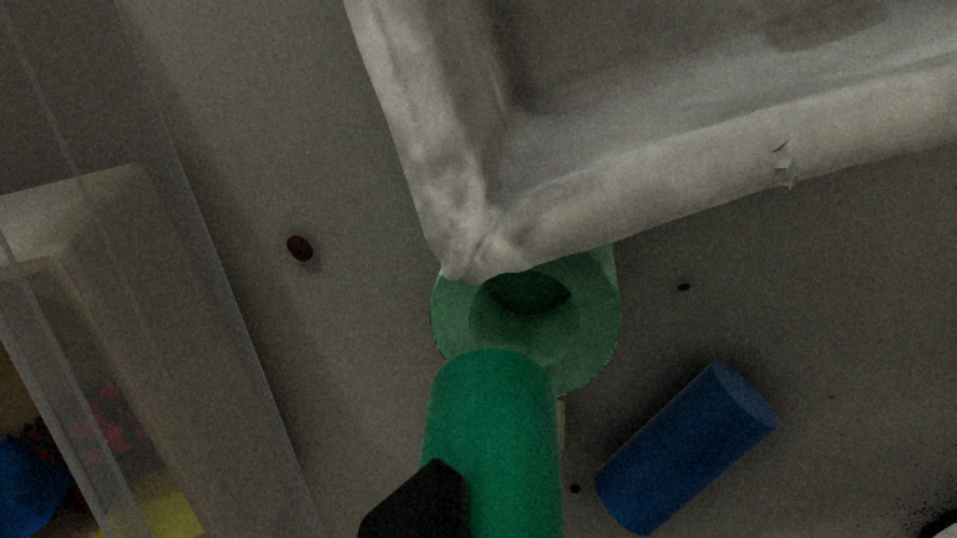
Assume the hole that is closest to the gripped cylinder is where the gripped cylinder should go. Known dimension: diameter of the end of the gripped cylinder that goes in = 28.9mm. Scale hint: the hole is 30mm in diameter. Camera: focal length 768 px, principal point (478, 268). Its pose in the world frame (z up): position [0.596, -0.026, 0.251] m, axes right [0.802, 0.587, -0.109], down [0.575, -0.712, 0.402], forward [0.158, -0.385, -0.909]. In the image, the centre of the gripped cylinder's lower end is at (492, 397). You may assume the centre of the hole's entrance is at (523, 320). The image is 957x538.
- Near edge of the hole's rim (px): (531, 270)
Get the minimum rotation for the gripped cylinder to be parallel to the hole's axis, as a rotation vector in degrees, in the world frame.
[-3, -7, 0]
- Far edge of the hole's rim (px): (516, 368)
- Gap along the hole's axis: 34 mm
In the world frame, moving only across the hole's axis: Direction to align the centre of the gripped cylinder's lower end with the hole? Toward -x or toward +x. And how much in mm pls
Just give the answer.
3 mm +x
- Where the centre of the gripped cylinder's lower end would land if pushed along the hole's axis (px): (504, 326)
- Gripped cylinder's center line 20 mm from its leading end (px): (490, 460)
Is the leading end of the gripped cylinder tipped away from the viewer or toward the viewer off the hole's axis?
Toward
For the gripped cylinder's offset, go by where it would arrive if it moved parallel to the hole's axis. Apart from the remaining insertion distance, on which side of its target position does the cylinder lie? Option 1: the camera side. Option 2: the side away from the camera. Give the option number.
2
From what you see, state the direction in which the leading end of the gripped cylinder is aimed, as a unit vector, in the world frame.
[-0.13, 0.06, -0.99]
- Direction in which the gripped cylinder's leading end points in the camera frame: [0.04, -0.51, 0.86]
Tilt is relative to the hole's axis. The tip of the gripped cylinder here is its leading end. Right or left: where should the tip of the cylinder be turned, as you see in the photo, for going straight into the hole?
right
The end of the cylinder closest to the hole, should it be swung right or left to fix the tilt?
It should be swung right.
